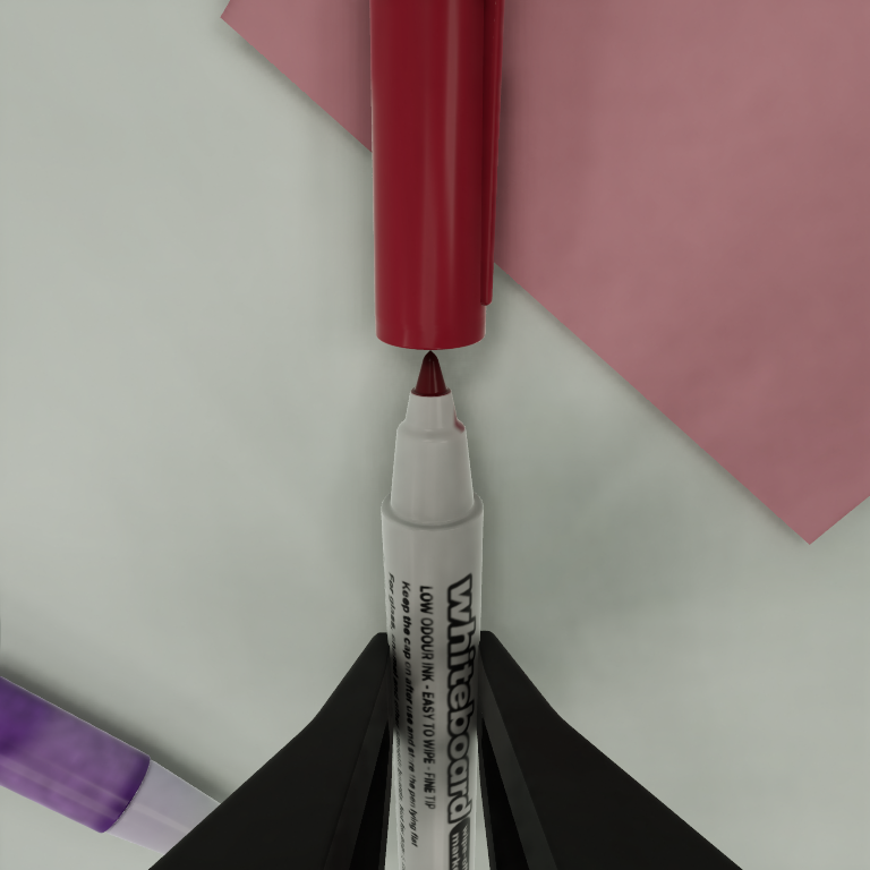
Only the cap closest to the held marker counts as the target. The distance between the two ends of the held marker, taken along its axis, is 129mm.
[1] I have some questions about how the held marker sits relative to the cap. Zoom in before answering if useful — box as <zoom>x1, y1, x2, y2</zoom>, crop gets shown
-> <zoom>360, 260, 640, 540</zoom>
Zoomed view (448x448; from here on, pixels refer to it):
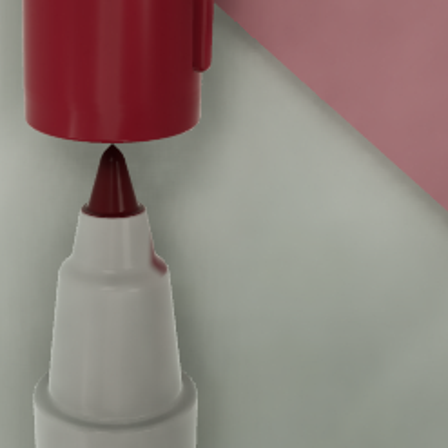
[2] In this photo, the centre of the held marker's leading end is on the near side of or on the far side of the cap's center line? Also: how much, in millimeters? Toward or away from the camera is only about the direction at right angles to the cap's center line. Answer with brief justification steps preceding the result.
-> Leading end at (112, 143), cap at (112, 119)
Gap along the axis ≈ 2.2 mm
Pushed straight in, it lands at (112, 119)
Its miss has a component of 0.1 px to the near side
Scale that way ≈ 2.96 px/mm
Offset = 0.1 / 2.96 = 0.0 mm
Answer: 0.0 mm
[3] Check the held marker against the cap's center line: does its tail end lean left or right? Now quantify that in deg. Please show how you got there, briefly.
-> Leading end at (112, 143)
20 mm back along its center line: (114, 343)
If it were straight, that would be at (112, 339)
The difference has a component of 2.2 px right
At about 10.17 px/mm, that's 2.2 / 10.17 = 0.2 mm
Its tail end leans asin(0.2 / 20) = 1° that way, so its leading end points left
Answer: 1° right
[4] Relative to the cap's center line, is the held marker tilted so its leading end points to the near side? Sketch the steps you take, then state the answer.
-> Leading end at (112, 143)
20 mm back along its center line: (114, 343)
If it were straight, that would be at (112, 339)
The difference has a component of 4.2 px to the near side
At about 4.84 px/mm, that's 4.2 / 4.84 = 0.9 mm
Its tail end leans asin(0.9 / 20) = 3° that way, so its leading end points to the far side
Answer: no
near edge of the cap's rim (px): (112, 141)
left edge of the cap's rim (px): (34, 118)
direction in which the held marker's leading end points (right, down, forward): [-0.01, -0.93, -0.38]
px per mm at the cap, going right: 11.2
